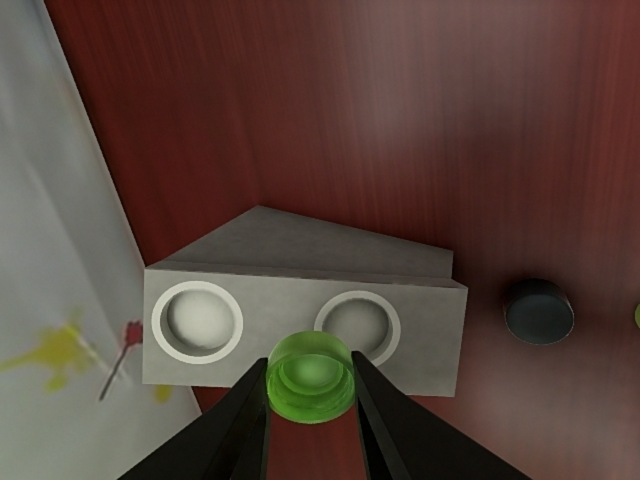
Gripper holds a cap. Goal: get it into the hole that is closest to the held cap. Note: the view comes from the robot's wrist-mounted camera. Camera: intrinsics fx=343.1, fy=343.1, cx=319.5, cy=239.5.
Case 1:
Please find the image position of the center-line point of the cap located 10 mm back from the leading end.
x=311, y=383

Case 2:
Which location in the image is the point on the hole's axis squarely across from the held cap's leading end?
x=370, y=362

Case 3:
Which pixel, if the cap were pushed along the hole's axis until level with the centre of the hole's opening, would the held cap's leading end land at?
x=309, y=332

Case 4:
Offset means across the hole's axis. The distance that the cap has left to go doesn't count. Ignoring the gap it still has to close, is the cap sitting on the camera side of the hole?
Yes

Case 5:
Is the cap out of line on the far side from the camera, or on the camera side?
On the camera side, 5.1 mm.

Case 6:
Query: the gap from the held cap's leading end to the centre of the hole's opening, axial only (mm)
29.5 mm

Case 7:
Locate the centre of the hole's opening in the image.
x=357, y=331

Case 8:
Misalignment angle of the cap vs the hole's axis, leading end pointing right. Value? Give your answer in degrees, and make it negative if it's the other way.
3.4

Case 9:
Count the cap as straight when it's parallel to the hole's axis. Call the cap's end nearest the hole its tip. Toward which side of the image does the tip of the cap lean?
Right

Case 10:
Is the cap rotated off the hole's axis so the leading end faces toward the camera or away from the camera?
Toward

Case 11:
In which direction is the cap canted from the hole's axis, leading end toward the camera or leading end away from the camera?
Toward

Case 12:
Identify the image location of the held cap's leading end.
x=311, y=363

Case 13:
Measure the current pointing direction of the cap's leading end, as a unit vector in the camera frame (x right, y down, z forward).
[-0.04, -0.33, 0.94]
